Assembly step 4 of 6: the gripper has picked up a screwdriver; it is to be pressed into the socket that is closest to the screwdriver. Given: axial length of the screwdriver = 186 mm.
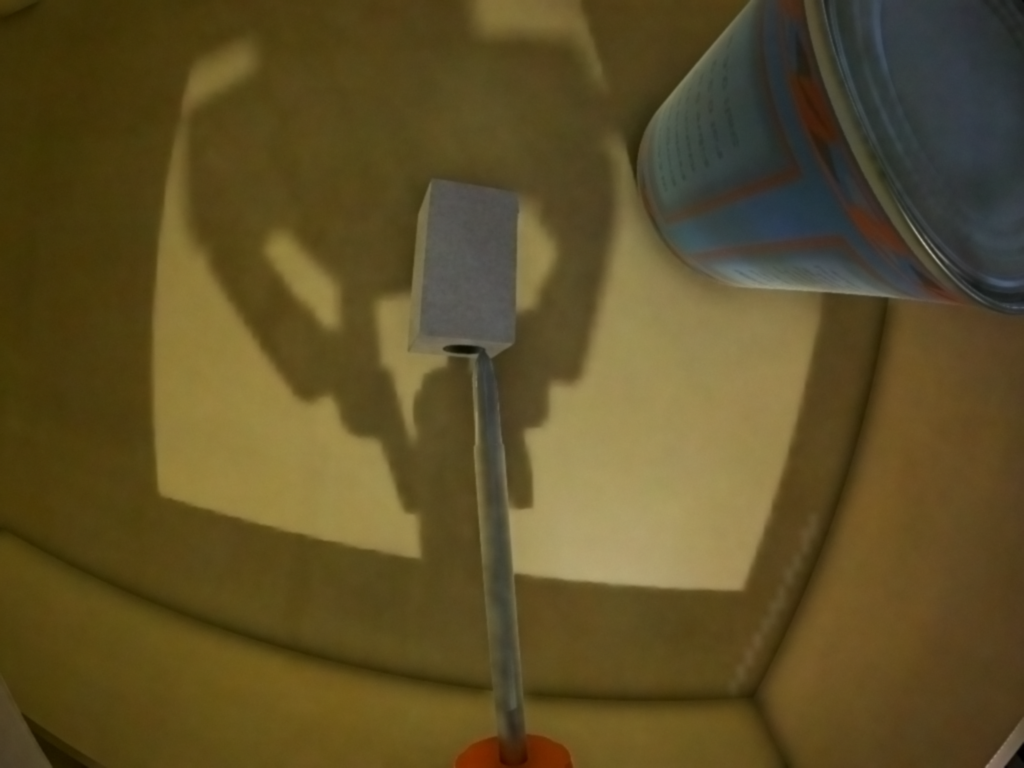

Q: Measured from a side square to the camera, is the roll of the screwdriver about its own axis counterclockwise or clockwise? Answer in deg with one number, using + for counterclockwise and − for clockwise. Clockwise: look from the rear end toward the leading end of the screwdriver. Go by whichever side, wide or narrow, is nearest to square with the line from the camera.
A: -18.4
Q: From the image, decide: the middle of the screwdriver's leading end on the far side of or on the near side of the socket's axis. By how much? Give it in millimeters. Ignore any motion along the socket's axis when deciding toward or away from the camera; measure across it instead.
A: far side, 0.3 mm
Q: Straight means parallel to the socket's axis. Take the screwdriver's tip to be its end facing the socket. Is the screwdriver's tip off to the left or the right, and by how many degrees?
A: The left, 5.3°
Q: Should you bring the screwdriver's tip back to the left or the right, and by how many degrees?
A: The right, 5.3°
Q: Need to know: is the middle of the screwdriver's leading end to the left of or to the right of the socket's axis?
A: right
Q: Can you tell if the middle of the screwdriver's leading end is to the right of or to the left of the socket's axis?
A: right
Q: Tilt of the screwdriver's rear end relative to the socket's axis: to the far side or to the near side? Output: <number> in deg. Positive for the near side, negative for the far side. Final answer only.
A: 1.7
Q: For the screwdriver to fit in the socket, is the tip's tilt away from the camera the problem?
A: Yes
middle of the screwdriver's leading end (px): (482, 351)
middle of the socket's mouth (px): (464, 349)
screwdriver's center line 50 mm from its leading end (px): (498, 570)
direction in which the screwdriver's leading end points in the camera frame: [-0.07, -0.98, 0.17]
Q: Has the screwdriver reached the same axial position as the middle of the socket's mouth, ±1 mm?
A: yes
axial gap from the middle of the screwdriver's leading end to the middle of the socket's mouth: 0.2 mm
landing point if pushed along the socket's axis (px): (482, 350)
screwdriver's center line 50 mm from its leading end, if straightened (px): (477, 570)
